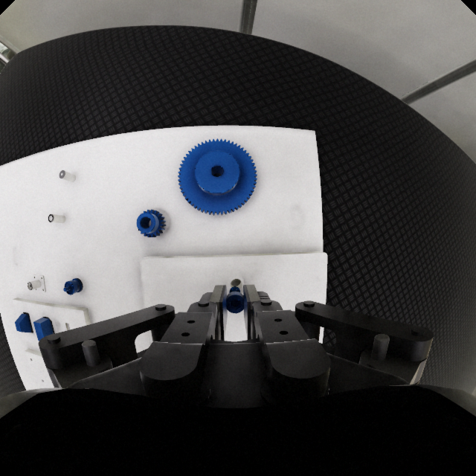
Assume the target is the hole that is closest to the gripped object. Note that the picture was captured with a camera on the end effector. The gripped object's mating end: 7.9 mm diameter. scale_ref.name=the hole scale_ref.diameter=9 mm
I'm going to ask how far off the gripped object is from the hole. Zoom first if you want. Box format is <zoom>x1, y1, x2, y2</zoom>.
<zoom>190, 240, 290, 340</zoom>
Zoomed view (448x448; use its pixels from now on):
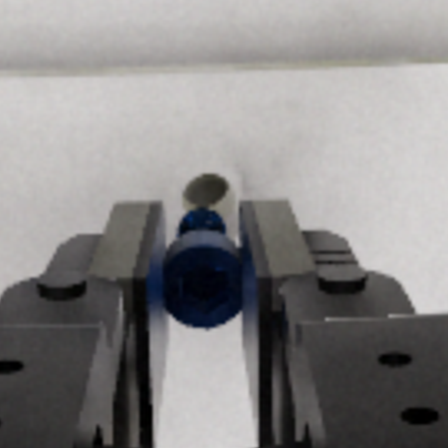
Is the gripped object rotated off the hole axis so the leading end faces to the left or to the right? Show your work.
Leading end at (201, 230)
20 mm back along its center line: (203, 270)
If it were straight, that would be at (210, 265)
The difference has a component of 7.5 px to the left
At about 6.96 px/mm, that's 7.5 / 6.96 = 1.1 mm
Its rear end leans asin(1.1 / 20) = 3° that way, so its leading end points to the right
Final answer: Right
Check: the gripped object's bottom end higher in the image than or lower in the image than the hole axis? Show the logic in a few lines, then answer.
Leading end at (201, 230), hole at (209, 199)
Gap along the axis ≈ 8.9 mm
Pushed straight in, it lands at (198, 217)
Its miss has a component of 17.0 px toward the bottom of the picture
Scale that way ≈ 5.68 px/mm
Offset = 17.0 / 5.68 = 3.0 mm
Final answer: Lower
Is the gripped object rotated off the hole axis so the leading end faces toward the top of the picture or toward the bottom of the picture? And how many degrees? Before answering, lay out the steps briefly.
Leading end at (201, 230)
20 mm back along its center line: (203, 270)
If it were straight, that would be at (210, 265)
The difference has a component of 4.5 px toward the bottom of the picture
At about 6.64 px/mm, that's 4.5 / 6.64 = 0.7 mm
Its rear end leans asin(0.7 / 20) = 2° that way, so its leading end points toward the top of the picture
Final answer: 2 deg up
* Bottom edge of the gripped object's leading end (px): (201, 253)
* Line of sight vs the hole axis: 14 deg
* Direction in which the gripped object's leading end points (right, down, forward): [-0.02, -0.05, 1.00]
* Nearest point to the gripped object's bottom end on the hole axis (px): (213, 212)
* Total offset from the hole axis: 3.5 mm
